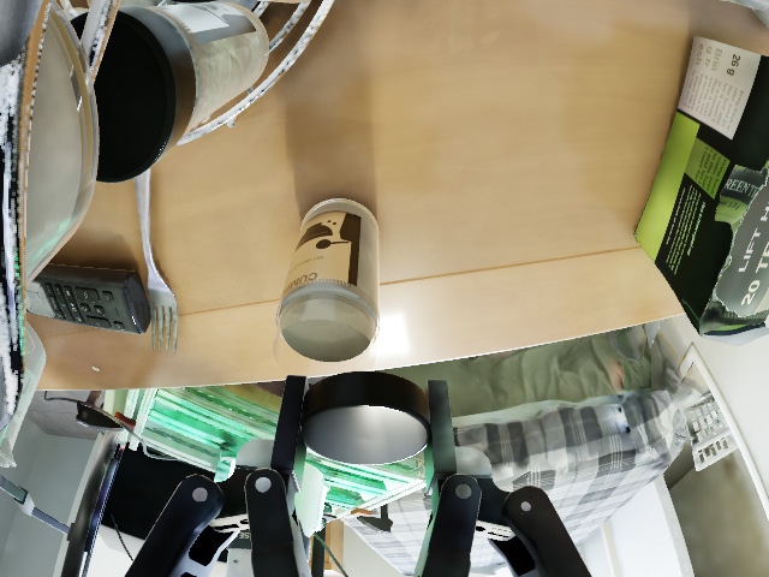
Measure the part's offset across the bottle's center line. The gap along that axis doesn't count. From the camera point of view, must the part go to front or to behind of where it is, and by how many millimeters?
To front, 4.0 mm
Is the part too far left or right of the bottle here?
right
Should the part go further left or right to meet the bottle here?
left
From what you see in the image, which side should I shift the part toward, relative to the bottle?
The left
